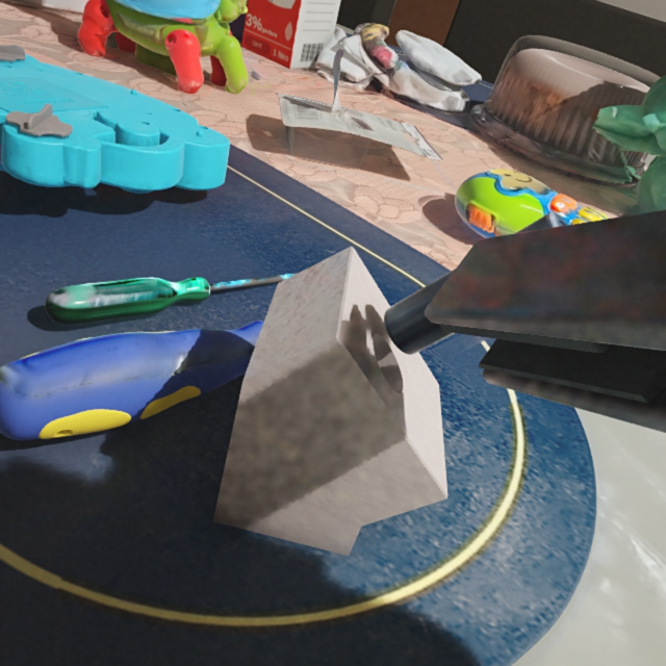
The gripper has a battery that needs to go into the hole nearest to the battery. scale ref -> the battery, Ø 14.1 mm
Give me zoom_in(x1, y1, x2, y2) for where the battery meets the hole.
zoom_in(300, 250, 460, 410)
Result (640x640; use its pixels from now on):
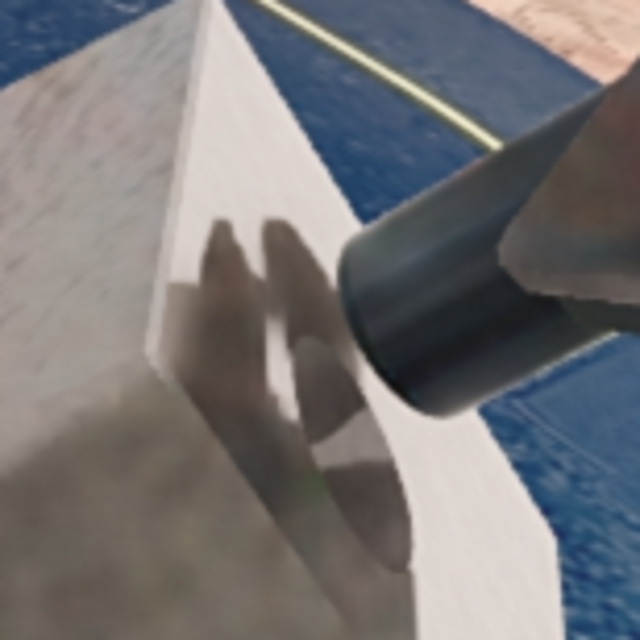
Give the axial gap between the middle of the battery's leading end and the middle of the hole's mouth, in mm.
6.4 mm
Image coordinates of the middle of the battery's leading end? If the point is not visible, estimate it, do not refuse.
[399, 328]
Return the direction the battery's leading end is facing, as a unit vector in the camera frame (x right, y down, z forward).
[-0.71, 0.43, 0.56]
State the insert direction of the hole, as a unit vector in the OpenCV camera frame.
[-0.85, 0.39, 0.35]
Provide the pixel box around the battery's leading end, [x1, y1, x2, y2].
[329, 235, 465, 424]
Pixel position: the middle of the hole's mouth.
[354, 453]
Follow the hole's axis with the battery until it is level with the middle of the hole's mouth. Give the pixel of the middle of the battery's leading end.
[314, 365]
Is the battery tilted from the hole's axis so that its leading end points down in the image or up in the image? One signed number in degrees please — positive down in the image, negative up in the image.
5
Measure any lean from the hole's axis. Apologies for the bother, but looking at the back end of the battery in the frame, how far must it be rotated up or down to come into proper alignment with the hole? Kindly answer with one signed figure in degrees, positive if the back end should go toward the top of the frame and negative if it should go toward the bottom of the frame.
-5°
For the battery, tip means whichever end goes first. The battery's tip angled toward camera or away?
away
